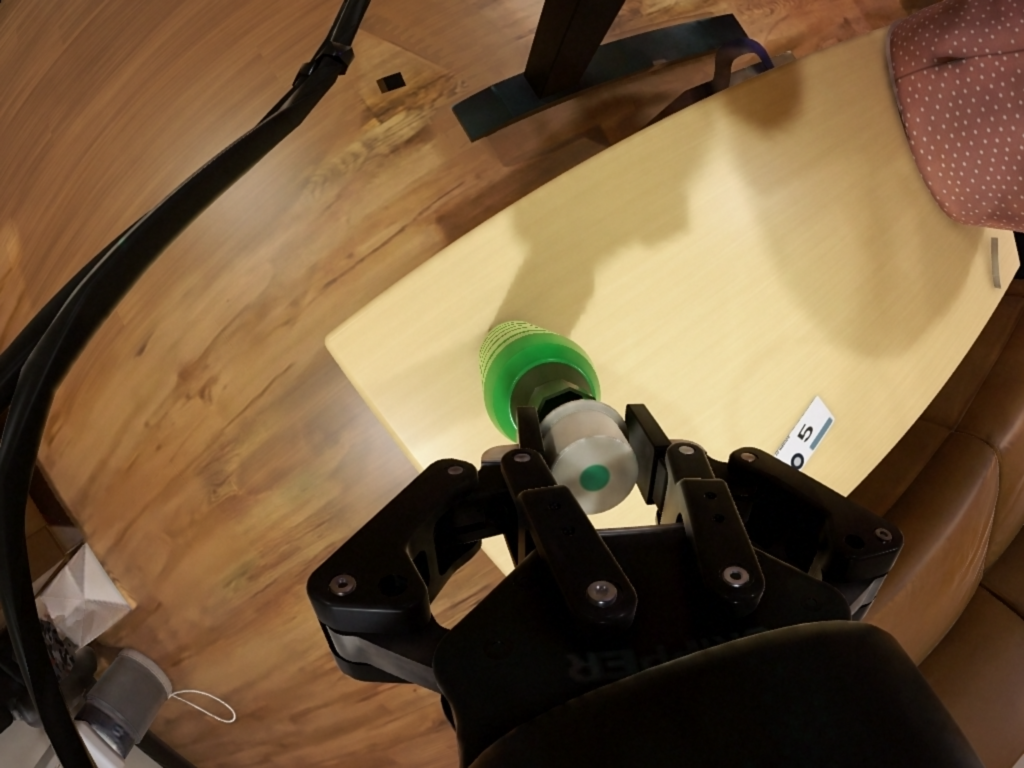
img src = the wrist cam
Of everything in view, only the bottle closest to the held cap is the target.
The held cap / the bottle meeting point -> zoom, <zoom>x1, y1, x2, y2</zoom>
<zoom>470, 350, 640, 520</zoom>
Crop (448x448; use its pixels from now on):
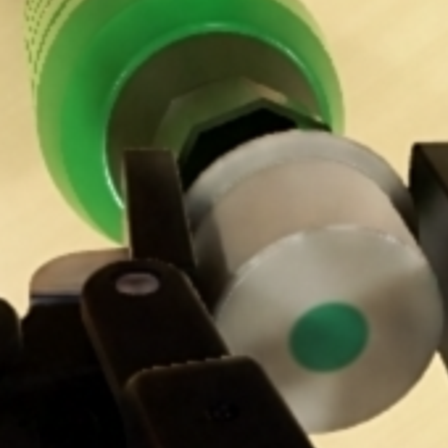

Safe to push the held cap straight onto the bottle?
Not yet. Swing the held cap's rear end 2° right and 9° up in the image, pivoting on its leading end. Move the held cap 1.9 mm left and 4.1 mm up in the image. Then guide it straight on.
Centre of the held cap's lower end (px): [292, 249]
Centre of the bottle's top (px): [258, 194]
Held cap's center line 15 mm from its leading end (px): [315, 303]
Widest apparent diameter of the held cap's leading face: 257 px
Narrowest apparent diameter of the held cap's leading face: 223 px
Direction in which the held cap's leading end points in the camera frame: [-0.06, -0.34, 0.94]
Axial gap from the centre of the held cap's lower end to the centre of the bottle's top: 14.0 mm
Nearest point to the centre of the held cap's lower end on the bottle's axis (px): [280, 221]
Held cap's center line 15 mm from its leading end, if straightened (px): [321, 285]
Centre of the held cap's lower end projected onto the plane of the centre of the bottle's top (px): [269, 220]
